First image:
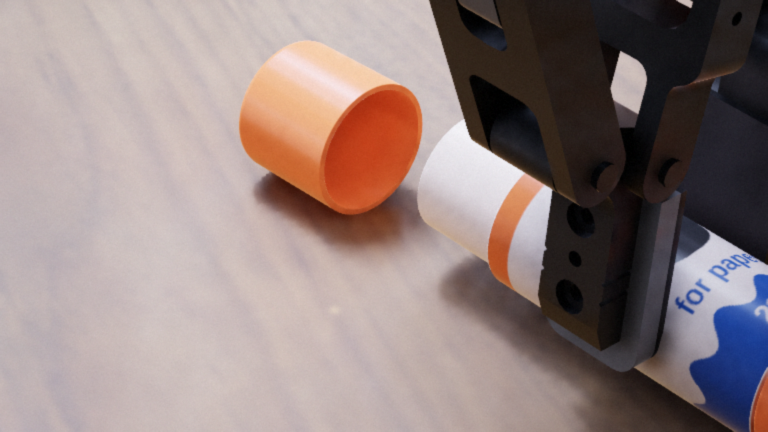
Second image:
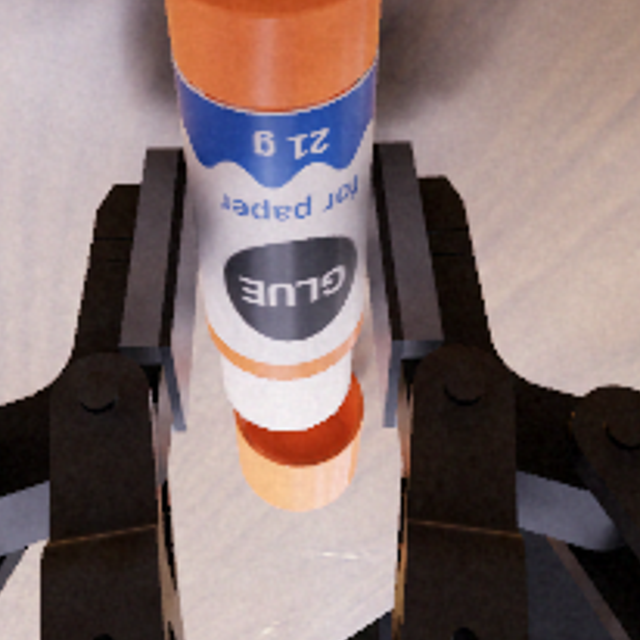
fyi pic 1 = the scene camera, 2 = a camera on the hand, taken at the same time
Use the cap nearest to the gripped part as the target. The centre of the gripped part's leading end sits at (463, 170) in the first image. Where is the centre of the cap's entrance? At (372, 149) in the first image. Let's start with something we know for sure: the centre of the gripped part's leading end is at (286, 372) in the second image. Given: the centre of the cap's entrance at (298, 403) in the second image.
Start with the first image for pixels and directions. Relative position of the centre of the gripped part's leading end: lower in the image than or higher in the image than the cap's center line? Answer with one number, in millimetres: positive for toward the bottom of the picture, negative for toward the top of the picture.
-5.1
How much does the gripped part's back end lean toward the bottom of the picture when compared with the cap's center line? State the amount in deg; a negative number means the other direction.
2
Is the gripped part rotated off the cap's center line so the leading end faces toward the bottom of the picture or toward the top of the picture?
up
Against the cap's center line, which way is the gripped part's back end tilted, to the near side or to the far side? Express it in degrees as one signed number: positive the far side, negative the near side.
3
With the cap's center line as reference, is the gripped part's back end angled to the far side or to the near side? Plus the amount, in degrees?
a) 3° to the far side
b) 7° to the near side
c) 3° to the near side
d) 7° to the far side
a
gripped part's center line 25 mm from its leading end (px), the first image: (558, 229)
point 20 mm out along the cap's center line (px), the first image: (443, 190)
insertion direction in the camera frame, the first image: [-0.69, -0.40, 0.60]
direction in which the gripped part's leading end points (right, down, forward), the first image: [-0.69, -0.45, 0.57]
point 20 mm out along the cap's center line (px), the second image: (298, 356)
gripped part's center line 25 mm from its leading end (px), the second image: (284, 295)
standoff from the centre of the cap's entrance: 22.4 mm
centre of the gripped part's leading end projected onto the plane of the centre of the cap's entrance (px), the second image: (287, 424)
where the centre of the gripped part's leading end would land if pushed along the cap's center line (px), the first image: (382, 125)
